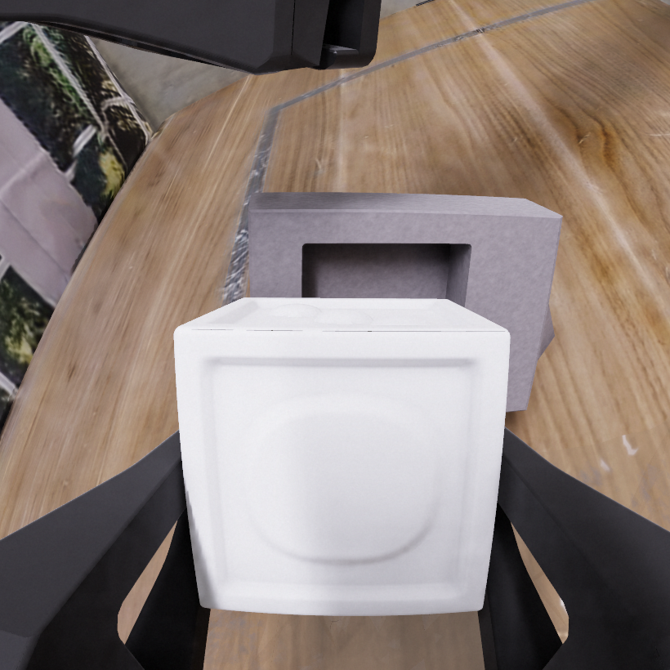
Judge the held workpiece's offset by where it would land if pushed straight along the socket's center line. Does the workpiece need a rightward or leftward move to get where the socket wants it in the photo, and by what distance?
Rightward, 18 mm
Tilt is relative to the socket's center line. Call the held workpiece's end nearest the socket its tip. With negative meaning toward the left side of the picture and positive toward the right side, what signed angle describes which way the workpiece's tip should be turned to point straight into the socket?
-2°
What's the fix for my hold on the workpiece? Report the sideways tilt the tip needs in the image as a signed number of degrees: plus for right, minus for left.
-2°
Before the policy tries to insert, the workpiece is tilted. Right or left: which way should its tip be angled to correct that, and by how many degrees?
Left, 2 degrees
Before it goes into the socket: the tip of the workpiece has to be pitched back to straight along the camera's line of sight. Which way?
Toward the lens
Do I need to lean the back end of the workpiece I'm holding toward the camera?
No.
